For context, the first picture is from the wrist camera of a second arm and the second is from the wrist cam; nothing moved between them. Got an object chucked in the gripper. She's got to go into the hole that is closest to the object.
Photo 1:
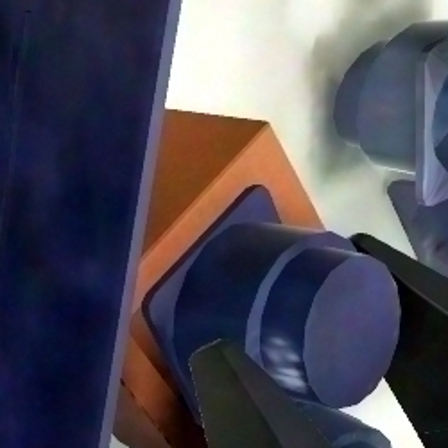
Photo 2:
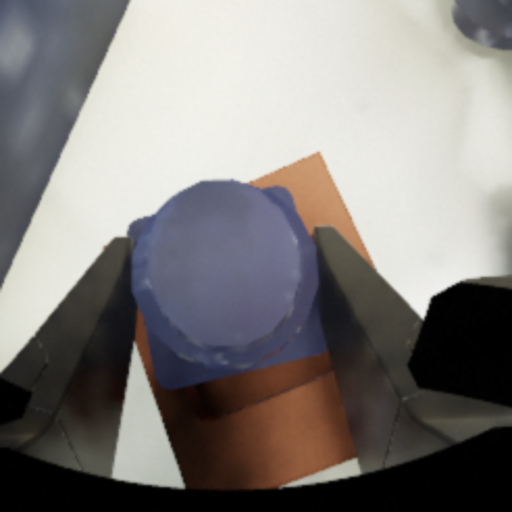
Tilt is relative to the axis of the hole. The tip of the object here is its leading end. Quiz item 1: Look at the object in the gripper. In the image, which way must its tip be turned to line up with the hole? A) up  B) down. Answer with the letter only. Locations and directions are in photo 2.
A
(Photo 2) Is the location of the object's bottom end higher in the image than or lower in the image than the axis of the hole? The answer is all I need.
Higher
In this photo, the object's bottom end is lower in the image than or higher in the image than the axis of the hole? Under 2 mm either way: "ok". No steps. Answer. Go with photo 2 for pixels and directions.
Higher
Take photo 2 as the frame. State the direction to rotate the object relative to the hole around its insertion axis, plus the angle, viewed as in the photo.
counterclockwise, 8°
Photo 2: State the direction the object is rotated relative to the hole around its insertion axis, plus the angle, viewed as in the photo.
clockwise, 8°
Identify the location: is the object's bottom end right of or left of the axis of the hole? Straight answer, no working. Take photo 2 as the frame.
Left
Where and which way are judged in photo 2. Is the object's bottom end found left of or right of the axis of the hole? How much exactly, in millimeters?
Left, 4.3 mm
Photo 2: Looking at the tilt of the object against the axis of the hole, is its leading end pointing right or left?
Left
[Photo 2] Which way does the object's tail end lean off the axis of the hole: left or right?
Right
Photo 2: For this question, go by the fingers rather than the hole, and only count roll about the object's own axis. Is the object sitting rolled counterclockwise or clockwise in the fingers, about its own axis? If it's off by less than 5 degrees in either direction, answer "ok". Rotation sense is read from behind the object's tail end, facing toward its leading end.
Counterclockwise
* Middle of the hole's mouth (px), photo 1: (224, 314)
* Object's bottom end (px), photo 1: (227, 308)
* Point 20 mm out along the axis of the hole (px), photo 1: (296, 340)
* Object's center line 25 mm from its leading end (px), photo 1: (334, 329)
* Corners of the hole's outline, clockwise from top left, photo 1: (251, 188), (317, 304), (200, 429), (122, 325)
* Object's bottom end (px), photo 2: (226, 284)
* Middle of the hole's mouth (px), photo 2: (246, 310)
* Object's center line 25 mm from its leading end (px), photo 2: (223, 263)
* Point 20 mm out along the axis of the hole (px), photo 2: (235, 304)
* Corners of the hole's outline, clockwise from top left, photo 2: (140, 265), (291, 200), (364, 360), (199, 426)
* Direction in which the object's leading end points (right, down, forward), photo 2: [0.06, 0.26, 0.96]
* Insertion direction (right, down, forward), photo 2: [0.18, 0.20, 0.96]
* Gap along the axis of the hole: 6.0 mm
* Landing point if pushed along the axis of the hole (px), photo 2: (229, 287)
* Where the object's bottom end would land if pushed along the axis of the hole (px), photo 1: (207, 301)
